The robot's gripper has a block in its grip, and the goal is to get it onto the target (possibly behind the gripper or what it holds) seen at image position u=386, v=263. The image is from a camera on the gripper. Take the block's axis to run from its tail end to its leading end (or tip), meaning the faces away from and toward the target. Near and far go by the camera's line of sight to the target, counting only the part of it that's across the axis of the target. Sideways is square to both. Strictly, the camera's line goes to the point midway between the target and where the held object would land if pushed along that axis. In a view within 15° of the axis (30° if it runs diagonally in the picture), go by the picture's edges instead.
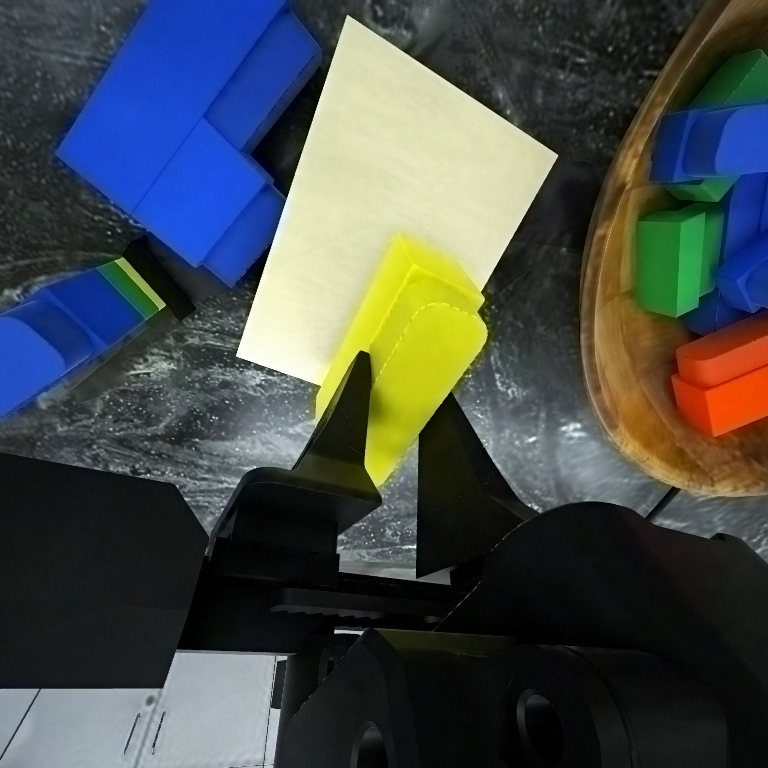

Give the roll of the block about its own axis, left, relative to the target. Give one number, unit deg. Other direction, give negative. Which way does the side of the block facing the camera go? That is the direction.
-0.6

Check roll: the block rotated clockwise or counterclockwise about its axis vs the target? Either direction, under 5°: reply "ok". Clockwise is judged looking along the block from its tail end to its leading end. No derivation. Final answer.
ok

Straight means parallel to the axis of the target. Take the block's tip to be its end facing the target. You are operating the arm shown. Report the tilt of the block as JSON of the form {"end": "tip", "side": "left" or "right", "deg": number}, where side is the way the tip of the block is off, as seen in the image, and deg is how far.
{"end": "tip", "side": "right", "deg": 4.0}

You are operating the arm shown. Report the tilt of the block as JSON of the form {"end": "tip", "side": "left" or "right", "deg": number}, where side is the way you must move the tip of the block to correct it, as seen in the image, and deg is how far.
{"end": "tip", "side": "left", "deg": 4.0}

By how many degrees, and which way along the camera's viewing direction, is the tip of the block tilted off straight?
7.9° toward the camera

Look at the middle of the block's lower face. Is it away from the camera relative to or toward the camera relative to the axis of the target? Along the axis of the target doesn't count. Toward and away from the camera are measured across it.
away

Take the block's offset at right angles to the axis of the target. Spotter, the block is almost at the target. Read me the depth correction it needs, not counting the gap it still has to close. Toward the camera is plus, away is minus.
+25.9 mm

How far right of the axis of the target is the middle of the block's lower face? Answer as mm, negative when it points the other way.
-17.0

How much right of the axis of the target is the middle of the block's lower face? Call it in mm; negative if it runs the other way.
-17.0
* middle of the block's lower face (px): [380, 336]
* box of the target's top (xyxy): [234, 12, 560, 417]
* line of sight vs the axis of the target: 12.8°
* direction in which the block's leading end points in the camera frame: [-0.11, -0.60, 0.79]

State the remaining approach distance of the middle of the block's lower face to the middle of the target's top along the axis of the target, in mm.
Hard to tell when looking along the axis: roughly 10 to 32 mm. A look from the side would help.
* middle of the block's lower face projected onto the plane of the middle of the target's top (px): [375, 319]
